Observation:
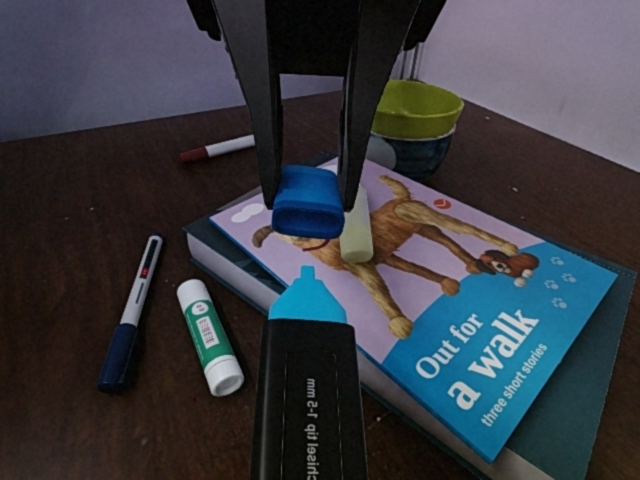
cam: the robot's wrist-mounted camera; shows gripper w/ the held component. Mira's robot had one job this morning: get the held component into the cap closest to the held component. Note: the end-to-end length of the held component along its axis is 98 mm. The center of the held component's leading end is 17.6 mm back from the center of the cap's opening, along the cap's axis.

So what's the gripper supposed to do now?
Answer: Swing the held component's rear end 6° towards the camera, pivoting on its leading end. Shift the held component 4 mm towards the camera. Then push it straight in.

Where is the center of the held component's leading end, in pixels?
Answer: (307, 265)

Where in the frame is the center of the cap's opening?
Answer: (308, 223)

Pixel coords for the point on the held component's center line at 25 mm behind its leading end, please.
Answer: (307, 331)

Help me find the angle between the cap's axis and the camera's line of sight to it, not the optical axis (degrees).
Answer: 38

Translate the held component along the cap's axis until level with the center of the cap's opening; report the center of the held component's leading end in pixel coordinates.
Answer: (307, 233)
